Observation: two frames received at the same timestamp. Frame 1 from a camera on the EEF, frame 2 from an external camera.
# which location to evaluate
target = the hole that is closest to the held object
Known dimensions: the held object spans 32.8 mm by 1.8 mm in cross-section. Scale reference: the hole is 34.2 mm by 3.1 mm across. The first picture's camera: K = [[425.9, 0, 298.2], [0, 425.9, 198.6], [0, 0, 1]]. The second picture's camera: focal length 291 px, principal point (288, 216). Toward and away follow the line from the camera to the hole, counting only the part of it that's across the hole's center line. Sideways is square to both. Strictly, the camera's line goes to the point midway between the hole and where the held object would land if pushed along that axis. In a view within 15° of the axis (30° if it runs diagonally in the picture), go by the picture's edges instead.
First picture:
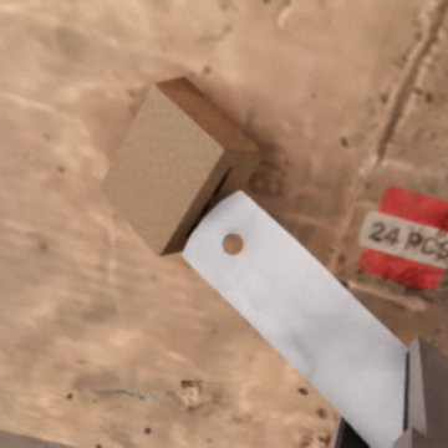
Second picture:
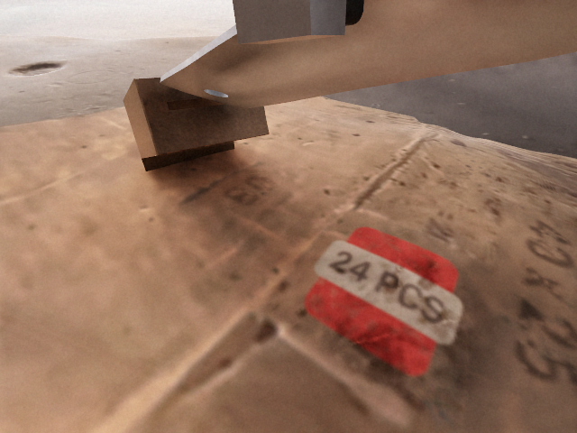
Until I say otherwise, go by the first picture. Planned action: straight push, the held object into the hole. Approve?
Not yet. Tilt the held object's tail end 5° closer to the camera, pivoting on its leading end. Roll it 21° counterclockwise, as seen from its tail end. Shift the held object 4 mm right. Then slide it straight in.

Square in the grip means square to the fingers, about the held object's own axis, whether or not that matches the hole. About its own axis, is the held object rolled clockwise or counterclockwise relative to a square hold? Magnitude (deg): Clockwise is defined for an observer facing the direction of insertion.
Clockwise, 22°
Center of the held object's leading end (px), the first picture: (206, 216)
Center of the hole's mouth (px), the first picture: (209, 203)
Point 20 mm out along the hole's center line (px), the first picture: (244, 238)
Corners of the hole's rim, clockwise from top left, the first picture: (229, 167), (234, 167), (190, 236), (184, 237)
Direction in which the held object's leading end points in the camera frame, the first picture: [-0.72, -0.65, 0.24]
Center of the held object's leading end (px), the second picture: (204, 96)
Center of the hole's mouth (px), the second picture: (211, 101)
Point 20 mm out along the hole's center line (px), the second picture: (231, 90)
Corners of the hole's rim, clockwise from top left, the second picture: (166, 101), (247, 93), (249, 101), (169, 110)
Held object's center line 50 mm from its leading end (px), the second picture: (267, 74)
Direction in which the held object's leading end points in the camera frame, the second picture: [-0.55, -0.23, 0.81]
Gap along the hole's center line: 3 mm
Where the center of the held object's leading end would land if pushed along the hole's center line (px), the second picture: (201, 97)
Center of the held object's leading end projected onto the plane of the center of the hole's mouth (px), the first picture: (201, 210)

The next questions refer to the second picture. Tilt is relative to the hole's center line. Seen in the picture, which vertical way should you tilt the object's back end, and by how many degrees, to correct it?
Up, 4°
